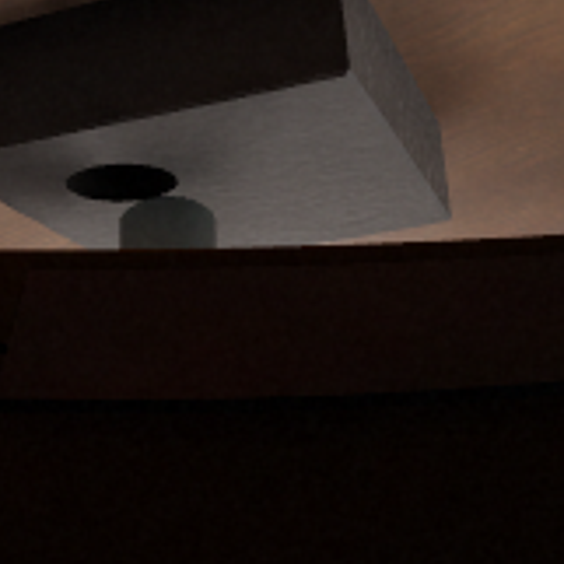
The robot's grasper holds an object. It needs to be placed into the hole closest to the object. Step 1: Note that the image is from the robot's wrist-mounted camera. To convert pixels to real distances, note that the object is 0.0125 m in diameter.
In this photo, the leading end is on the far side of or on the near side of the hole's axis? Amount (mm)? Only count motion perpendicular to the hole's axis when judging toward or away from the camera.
0 mm

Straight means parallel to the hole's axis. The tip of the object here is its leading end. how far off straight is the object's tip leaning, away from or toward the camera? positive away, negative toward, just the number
+12°

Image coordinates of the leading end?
(167,218)

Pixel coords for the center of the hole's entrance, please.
(121,183)

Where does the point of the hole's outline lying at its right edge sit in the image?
(178,182)

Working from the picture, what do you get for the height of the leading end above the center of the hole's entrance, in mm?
5

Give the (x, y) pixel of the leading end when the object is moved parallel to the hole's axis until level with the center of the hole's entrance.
(166,182)
